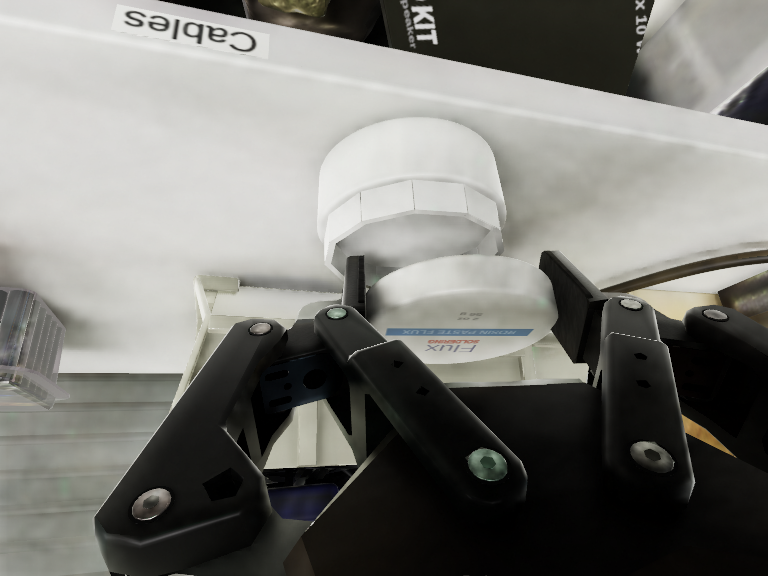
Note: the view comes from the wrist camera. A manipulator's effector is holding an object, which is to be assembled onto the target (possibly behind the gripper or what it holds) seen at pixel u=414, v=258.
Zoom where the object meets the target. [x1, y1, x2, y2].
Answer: [210, 80, 630, 500]
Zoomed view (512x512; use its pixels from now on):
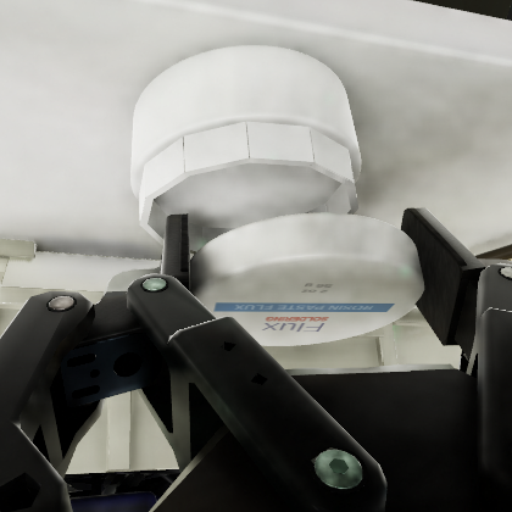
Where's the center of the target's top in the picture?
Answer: [249, 217]
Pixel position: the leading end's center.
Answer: [298, 269]
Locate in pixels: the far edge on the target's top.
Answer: [256, 256]
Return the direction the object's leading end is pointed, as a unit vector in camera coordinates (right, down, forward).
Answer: [-0.04, -0.89, 0.46]
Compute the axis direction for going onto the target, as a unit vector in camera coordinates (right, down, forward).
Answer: [-0.06, -0.92, 0.38]
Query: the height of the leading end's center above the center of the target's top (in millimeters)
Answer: 9.6 mm
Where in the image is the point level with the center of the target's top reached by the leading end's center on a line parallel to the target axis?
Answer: [294, 238]
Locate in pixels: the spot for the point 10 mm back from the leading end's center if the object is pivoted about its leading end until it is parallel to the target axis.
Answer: [302, 303]
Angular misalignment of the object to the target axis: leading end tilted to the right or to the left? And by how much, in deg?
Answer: right, 0.3 deg
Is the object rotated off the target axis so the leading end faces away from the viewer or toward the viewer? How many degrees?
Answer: away, 4.8 deg
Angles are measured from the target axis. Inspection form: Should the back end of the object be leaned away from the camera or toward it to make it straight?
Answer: The back end should be leaned 4.8° away from the camera.
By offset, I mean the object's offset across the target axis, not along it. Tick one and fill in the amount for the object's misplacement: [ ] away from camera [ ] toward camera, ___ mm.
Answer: Away from camera, 17.3 mm
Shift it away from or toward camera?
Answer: Toward
